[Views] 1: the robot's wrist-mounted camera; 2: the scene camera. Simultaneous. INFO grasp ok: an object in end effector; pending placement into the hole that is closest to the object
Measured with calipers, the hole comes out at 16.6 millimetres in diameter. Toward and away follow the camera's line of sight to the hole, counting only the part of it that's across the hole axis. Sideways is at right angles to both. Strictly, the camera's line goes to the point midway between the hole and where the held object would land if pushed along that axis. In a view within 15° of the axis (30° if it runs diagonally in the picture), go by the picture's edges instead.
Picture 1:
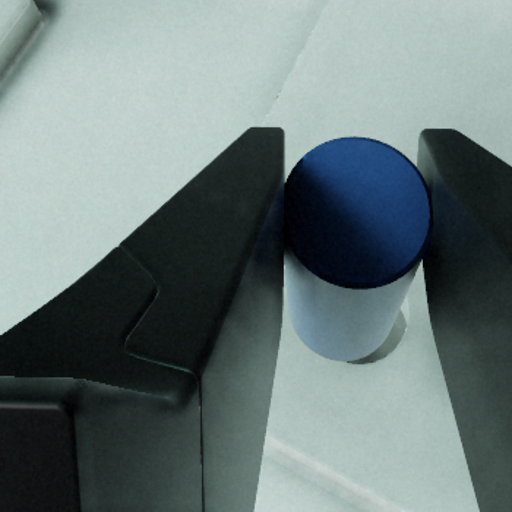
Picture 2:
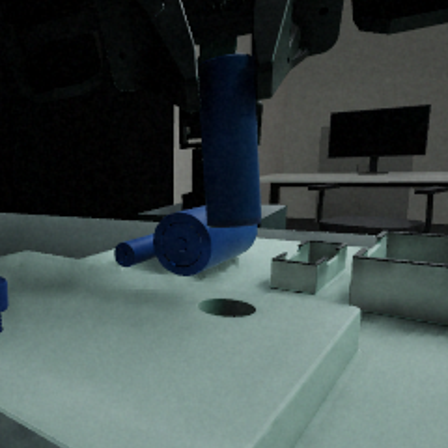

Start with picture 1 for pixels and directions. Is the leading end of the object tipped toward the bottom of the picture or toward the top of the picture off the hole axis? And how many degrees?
Up, 4°

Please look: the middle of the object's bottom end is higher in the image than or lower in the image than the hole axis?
Lower
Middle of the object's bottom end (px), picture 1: (341, 303)
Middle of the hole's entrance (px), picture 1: (358, 310)
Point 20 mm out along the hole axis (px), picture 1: (354, 275)
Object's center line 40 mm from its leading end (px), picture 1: (353, 231)
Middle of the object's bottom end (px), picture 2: (233, 225)
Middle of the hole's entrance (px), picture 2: (225, 306)
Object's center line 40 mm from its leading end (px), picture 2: (226, 92)
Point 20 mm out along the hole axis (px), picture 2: (227, 243)
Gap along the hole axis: 25 mm
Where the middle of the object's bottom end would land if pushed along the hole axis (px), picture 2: (231, 301)
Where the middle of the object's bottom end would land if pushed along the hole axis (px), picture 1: (348, 344)

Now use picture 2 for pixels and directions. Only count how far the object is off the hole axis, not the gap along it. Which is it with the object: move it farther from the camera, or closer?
Move it closer to the camera, 6 mm.

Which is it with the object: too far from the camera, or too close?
Too far from the camera, 6 mm.
